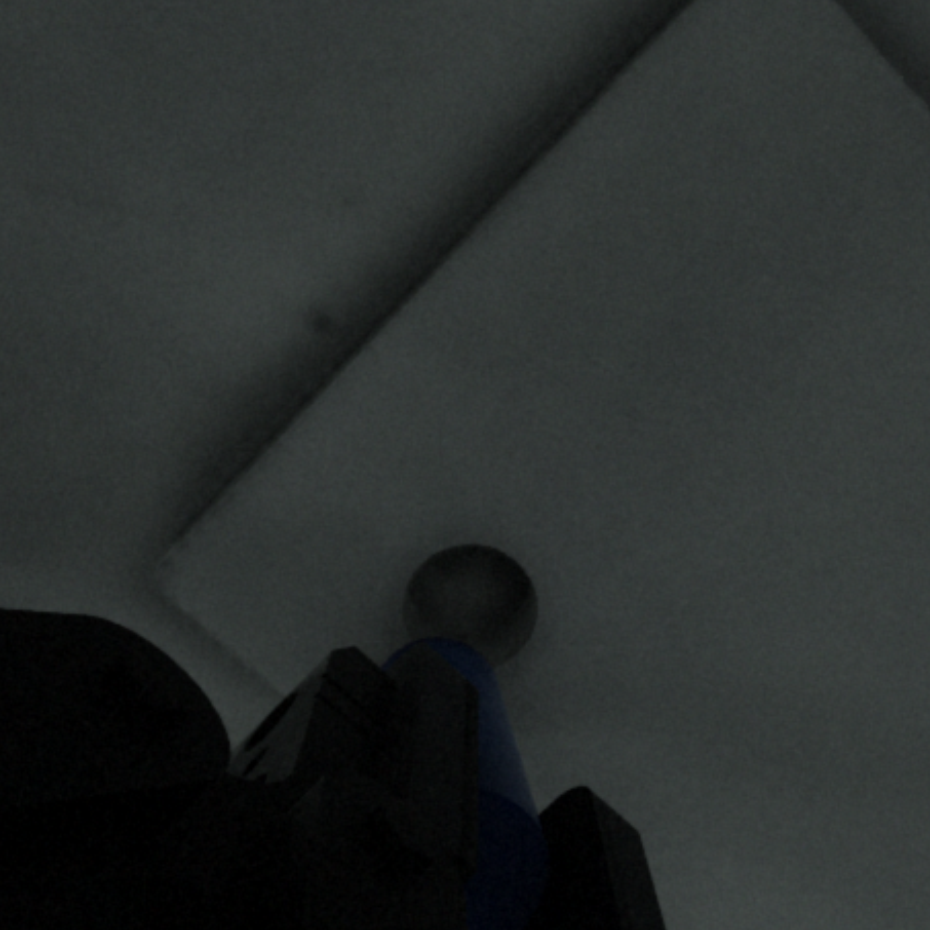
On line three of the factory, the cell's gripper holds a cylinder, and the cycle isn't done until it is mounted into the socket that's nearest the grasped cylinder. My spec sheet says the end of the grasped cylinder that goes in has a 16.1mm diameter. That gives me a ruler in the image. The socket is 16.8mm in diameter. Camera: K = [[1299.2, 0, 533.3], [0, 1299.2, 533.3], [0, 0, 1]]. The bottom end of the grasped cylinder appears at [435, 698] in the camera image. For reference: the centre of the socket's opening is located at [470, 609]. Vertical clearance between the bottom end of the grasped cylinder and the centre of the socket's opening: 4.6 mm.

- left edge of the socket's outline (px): [402, 610]
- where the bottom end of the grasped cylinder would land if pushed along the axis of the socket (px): [436, 684]
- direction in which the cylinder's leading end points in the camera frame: [-0.13, -0.19, 0.97]
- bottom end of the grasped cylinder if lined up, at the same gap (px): [470, 621]
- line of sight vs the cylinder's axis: 18°

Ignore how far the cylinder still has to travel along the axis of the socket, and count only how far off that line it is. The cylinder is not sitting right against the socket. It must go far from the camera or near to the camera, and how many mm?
Near to the camera, by 10 mm.

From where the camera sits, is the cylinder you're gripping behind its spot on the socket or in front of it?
Behind

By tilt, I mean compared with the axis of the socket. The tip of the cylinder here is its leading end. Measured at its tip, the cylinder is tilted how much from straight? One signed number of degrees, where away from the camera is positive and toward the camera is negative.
+5°
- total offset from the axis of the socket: 11 mm
